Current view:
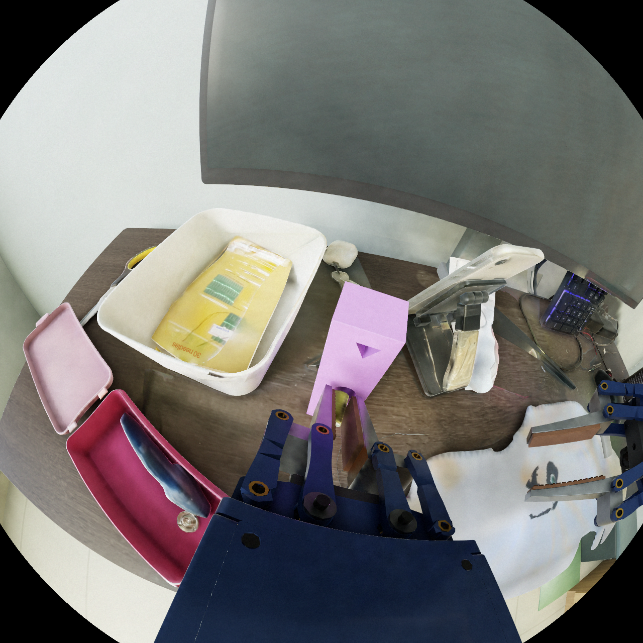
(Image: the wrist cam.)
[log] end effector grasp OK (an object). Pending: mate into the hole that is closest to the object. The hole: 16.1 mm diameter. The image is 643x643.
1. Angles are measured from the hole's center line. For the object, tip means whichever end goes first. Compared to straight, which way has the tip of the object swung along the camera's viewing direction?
Toward the camera
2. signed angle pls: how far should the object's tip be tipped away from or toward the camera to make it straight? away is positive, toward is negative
+6.5°
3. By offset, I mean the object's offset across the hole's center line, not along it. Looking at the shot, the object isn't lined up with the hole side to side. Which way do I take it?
Right
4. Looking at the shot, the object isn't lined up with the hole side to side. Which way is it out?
Left
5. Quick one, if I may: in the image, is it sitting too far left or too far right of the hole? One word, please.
left
